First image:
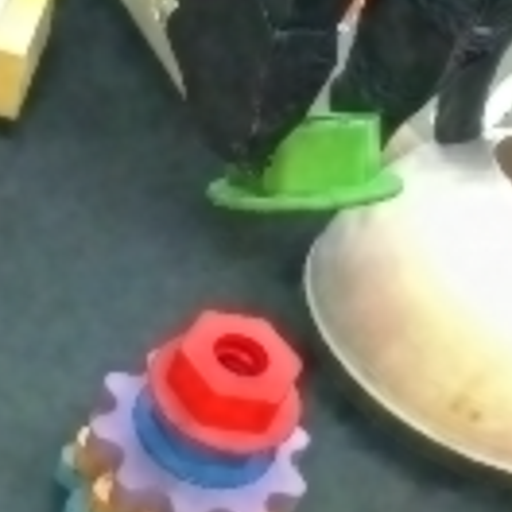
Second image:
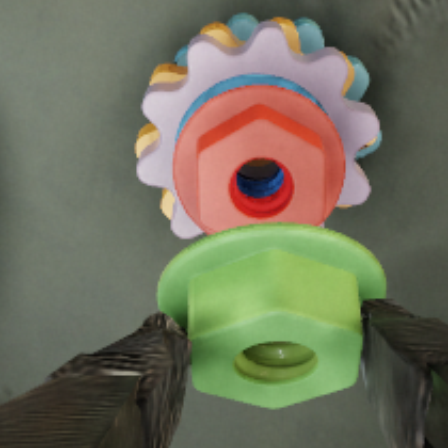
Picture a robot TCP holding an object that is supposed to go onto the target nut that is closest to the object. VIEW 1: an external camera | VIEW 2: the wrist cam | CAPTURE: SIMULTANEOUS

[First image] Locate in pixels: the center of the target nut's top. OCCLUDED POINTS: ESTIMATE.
[242, 353]
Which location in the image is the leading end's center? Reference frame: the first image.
[303, 195]
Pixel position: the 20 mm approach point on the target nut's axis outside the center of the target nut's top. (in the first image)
[274, 281]
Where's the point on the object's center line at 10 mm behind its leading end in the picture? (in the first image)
[303, 137]
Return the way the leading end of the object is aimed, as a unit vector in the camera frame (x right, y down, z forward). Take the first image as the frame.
[0.06, 0.94, 0.35]
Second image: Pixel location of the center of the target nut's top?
[261, 188]
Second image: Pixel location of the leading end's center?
[271, 288]
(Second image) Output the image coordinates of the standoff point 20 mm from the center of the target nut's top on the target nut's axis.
[265, 229]
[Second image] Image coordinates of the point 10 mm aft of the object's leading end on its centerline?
[274, 345]
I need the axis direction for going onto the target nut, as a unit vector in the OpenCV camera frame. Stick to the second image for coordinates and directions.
[-0.01, -0.29, 0.96]
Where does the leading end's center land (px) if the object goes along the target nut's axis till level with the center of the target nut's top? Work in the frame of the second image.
[261, 197]
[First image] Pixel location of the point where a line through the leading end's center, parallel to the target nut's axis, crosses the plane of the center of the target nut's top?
[237, 347]
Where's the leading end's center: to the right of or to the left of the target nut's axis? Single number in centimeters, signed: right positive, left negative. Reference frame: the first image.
-0.14
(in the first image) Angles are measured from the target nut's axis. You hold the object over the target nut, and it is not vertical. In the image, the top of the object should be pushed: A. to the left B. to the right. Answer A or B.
B
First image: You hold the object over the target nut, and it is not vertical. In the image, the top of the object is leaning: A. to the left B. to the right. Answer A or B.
A
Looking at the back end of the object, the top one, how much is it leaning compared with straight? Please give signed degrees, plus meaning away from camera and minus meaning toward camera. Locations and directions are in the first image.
+19°
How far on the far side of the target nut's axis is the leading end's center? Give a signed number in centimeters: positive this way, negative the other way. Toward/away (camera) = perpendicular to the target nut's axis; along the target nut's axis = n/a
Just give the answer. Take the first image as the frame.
0.10
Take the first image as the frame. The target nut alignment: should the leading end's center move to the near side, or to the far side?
Near side
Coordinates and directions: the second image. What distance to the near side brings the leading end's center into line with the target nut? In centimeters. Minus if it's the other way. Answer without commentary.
0.18
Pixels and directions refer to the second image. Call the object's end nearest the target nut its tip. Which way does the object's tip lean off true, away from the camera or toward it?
Toward
